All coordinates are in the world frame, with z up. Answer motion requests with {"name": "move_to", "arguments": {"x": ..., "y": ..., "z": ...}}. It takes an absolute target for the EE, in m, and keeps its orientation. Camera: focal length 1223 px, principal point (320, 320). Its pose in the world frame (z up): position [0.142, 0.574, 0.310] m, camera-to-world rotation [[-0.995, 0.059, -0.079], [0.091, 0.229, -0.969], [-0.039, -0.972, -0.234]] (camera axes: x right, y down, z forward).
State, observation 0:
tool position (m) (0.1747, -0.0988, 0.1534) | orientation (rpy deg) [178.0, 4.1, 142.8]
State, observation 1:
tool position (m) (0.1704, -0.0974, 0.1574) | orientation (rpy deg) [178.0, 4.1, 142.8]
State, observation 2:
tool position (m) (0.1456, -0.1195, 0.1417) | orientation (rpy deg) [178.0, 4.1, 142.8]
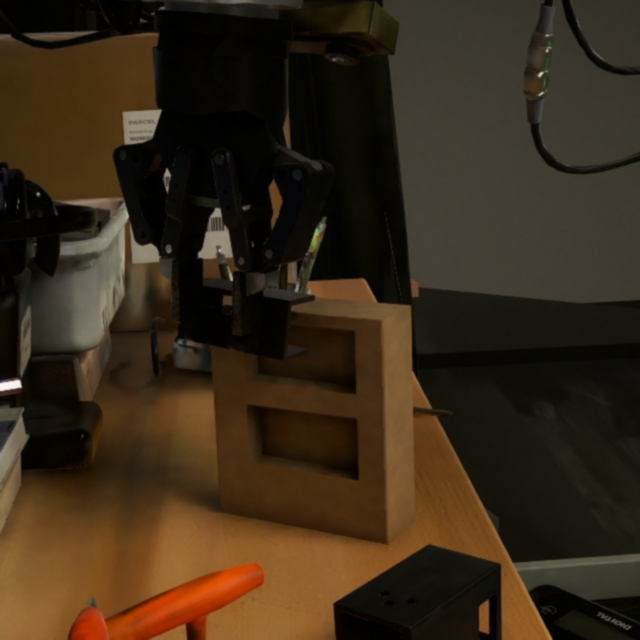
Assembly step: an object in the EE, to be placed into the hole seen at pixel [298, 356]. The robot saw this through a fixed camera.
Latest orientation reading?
[178.0, 4.1, 142.8]
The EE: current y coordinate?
-0.1195
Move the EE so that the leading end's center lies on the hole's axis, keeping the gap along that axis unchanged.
{"name": "move_to", "arguments": {"x": 0.1257, "y": -0.1059, "z": 0.1163}}
